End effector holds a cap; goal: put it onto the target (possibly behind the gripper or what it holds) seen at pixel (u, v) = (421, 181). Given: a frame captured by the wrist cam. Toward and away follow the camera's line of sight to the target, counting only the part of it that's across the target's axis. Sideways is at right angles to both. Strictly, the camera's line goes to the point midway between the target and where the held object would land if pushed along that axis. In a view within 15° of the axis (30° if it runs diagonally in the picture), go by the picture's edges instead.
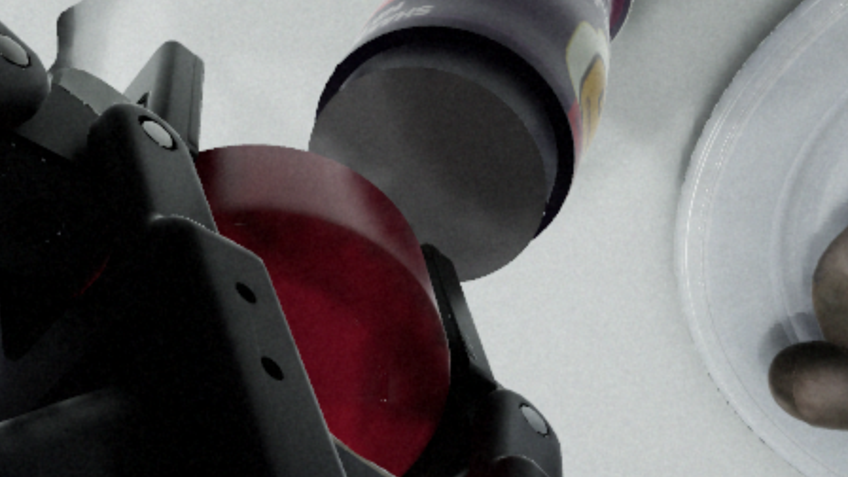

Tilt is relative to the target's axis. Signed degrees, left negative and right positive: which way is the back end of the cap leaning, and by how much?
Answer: +19°
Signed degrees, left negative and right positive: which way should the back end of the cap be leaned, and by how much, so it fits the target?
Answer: -19°
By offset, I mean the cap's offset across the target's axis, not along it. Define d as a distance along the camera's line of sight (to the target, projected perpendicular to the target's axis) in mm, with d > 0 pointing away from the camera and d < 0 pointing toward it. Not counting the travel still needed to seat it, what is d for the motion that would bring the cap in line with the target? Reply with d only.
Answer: -5.8
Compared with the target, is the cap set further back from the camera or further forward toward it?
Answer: Further back
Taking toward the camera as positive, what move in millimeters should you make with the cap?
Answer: 5.8 mm
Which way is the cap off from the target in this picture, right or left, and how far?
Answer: Left, 12.1 mm
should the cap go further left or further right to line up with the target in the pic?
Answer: further right
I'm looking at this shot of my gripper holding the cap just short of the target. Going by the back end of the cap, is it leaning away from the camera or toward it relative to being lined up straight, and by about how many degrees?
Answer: Toward the camera, 15°
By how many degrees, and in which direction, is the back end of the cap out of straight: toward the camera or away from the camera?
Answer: 15°, toward the camera
